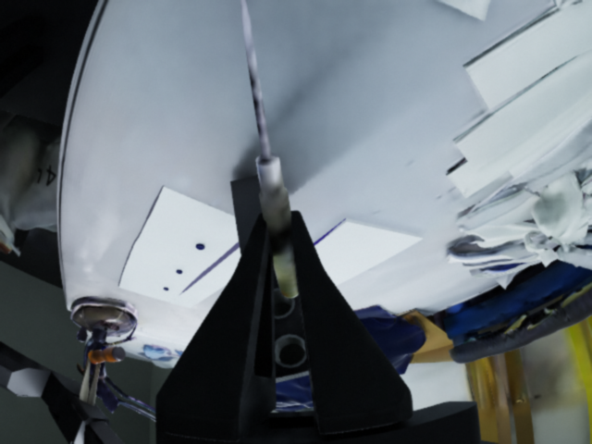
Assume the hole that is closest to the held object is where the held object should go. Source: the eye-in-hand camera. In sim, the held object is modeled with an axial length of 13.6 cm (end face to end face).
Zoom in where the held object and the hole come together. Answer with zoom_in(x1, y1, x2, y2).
zoom_in(240, 250, 340, 350)
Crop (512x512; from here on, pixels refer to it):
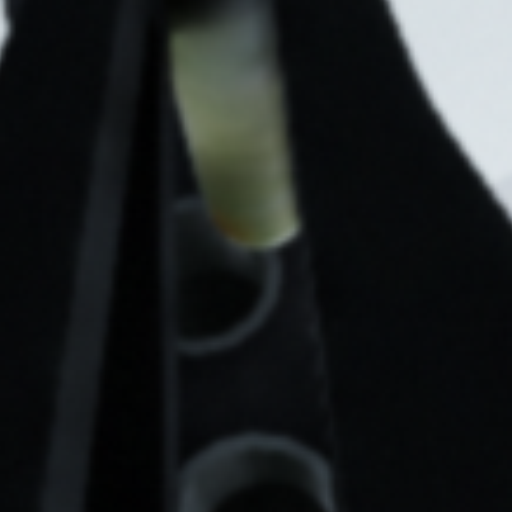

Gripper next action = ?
Swing the held object's rear end 6° closer to the camera, pivoting on its leading end. Move the held object 8.5 mm left and 3.8 mm closer to the camera. Then guide it straight in.
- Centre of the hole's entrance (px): (194, 273)
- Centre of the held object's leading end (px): (261, 216)
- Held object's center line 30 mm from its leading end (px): (233, 64)
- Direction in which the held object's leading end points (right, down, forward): [0.07, 0.66, 0.74]
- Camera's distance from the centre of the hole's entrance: 14.9 cm
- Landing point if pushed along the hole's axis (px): (262, 221)
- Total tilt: 6°
